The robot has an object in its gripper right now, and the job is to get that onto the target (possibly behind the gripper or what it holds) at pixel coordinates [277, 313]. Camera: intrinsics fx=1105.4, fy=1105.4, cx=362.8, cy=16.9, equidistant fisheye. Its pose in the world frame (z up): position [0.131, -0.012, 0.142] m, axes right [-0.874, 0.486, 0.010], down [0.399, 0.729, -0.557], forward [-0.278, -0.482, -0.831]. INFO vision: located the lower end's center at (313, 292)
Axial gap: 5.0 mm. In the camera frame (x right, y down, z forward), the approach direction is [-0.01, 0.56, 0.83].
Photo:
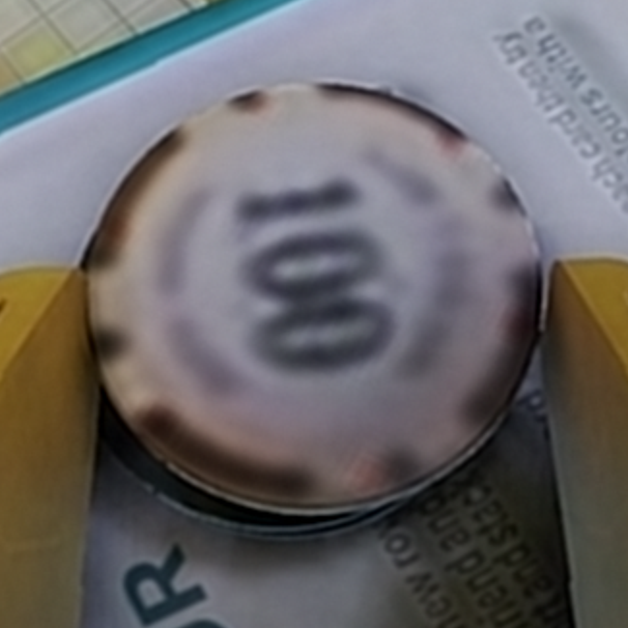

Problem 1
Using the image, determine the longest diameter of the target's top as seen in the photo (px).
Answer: 428 px
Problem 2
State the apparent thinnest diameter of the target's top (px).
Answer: 399 px
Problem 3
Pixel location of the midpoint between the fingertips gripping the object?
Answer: (313, 309)
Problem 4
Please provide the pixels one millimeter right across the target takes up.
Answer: 10.8
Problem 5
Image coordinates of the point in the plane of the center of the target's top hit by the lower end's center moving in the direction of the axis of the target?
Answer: (314, 310)
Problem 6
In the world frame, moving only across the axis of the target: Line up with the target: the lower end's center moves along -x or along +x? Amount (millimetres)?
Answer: +x, 3 mm
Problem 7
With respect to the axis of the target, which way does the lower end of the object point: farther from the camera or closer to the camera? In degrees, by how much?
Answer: Closer, 1°
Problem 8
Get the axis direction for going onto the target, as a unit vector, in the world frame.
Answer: [0.00, 0.00, -1.00]
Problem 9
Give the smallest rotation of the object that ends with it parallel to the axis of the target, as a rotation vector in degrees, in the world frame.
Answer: [-1, -1, 0]
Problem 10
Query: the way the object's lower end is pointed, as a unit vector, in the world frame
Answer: [-0.01, 0.02, -1.00]
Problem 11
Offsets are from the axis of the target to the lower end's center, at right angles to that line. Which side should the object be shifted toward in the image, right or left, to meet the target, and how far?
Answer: Left, 3 mm
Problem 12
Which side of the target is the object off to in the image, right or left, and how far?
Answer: Right, 3 mm
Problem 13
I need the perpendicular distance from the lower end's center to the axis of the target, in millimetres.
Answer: 3 mm
